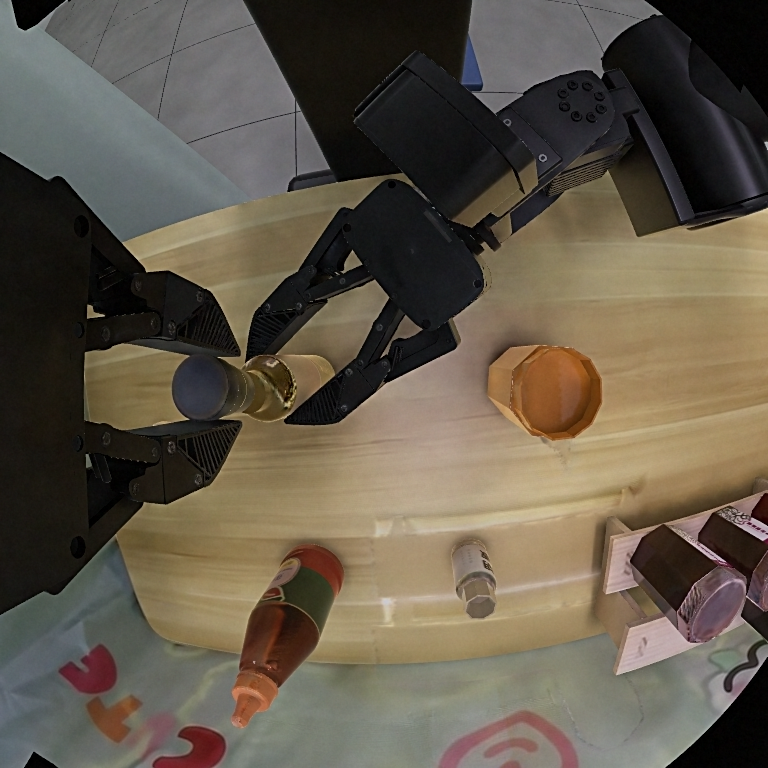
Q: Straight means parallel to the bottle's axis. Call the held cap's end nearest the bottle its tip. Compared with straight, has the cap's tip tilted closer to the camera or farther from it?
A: Farther from the camera.
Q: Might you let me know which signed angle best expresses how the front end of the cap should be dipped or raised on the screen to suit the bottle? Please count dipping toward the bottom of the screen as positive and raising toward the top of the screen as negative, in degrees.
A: -6°
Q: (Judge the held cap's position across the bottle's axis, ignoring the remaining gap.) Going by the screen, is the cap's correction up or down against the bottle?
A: The correction is down on the screen.
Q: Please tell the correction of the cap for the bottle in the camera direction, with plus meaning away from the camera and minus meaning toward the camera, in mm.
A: -5.4 mm
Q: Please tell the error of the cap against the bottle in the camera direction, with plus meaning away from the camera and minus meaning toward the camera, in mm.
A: +5.4 mm
